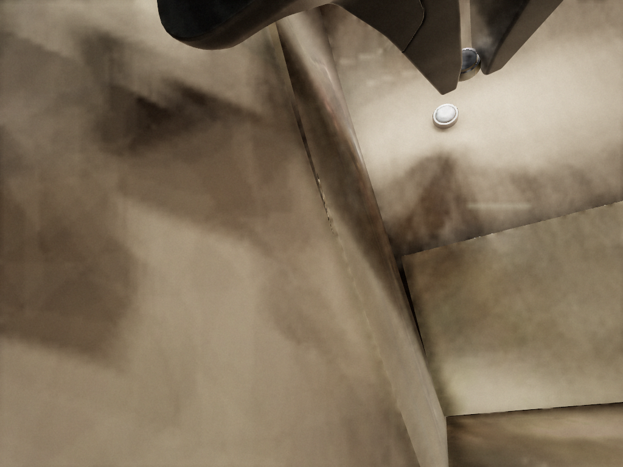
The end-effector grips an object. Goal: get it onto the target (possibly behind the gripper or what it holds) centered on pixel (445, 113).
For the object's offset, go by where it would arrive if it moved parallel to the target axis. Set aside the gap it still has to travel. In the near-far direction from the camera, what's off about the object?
It's too near the camera.
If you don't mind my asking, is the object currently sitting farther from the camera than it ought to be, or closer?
closer
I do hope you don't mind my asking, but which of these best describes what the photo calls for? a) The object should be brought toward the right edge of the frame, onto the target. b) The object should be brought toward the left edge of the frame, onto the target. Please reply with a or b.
b
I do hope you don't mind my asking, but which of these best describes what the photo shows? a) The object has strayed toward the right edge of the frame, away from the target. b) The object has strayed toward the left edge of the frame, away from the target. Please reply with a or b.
a
